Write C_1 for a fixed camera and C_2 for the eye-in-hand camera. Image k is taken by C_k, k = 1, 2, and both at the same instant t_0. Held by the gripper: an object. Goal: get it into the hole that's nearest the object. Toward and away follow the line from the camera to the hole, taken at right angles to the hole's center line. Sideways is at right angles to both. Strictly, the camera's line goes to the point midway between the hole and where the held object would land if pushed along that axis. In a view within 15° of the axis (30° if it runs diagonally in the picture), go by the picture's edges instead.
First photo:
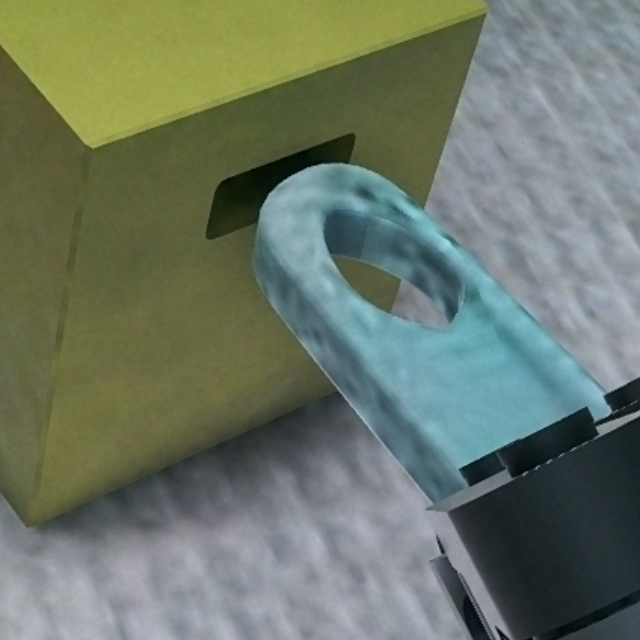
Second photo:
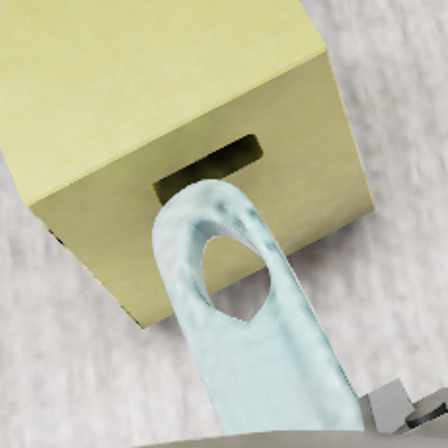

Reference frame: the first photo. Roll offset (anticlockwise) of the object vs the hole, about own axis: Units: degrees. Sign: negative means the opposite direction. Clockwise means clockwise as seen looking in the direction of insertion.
3.5
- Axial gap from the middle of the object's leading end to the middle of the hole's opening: 6.3 mm
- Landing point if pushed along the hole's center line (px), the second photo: (178, 167)
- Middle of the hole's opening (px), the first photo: (281, 186)
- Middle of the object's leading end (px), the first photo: (293, 194)
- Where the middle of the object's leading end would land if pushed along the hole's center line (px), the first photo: (262, 159)
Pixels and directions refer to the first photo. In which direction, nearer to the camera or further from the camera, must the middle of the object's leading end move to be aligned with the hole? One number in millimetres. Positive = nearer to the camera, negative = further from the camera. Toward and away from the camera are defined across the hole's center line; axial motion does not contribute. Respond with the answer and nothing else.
-7.3
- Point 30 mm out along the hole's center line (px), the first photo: (437, 357)
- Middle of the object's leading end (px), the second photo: (192, 195)
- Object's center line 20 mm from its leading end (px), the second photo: (237, 293)
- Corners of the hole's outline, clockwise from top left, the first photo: (216, 182), (358, 130), (341, 190), (203, 243)
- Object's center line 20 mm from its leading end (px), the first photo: (399, 310)
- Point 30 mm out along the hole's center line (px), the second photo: (278, 312)
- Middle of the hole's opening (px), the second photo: (207, 170)
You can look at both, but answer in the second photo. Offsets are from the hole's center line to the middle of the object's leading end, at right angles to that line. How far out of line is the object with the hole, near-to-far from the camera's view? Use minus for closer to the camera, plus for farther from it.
-5.9 mm
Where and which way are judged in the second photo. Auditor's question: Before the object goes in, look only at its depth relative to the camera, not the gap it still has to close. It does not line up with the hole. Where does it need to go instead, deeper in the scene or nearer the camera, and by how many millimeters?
Deeper in the scene, 5.9 mm
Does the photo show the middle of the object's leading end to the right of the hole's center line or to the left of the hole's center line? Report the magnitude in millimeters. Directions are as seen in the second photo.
4.4 mm left
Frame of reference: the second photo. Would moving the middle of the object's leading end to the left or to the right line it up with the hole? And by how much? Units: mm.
4.4 mm right
